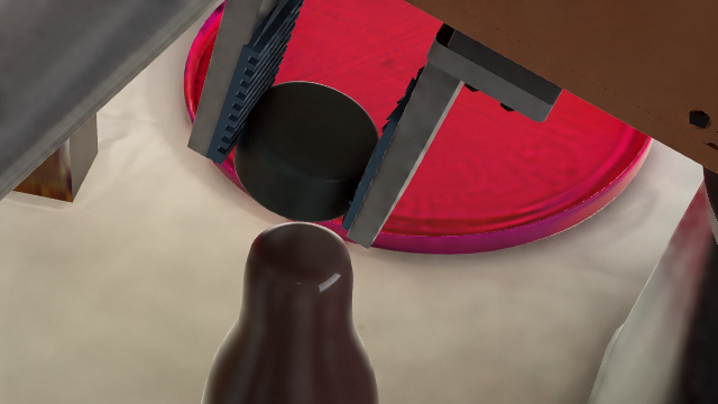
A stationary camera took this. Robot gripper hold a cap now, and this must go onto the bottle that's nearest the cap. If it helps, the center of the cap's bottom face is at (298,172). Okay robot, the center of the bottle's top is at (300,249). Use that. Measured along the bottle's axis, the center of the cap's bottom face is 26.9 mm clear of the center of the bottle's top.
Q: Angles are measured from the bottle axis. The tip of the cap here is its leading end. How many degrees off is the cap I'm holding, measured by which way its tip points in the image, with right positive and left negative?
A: -13°
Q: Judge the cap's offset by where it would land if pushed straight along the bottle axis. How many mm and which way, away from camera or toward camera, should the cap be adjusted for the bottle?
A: 2.4 mm away from the camera.
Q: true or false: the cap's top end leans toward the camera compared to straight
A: true
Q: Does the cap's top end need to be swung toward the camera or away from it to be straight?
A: The top end needs to be swung away from the camera.
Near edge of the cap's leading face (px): (294,221)
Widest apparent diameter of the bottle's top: 87 px
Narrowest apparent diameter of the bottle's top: 59 px
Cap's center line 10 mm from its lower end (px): (309,143)
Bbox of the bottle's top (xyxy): [256, 220, 343, 279]
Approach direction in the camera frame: [-0.06, 0.75, 0.66]
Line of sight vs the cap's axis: 45°
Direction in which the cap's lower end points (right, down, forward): [-0.28, 0.65, 0.71]
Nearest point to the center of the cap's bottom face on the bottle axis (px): (304,165)
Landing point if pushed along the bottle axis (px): (294,255)
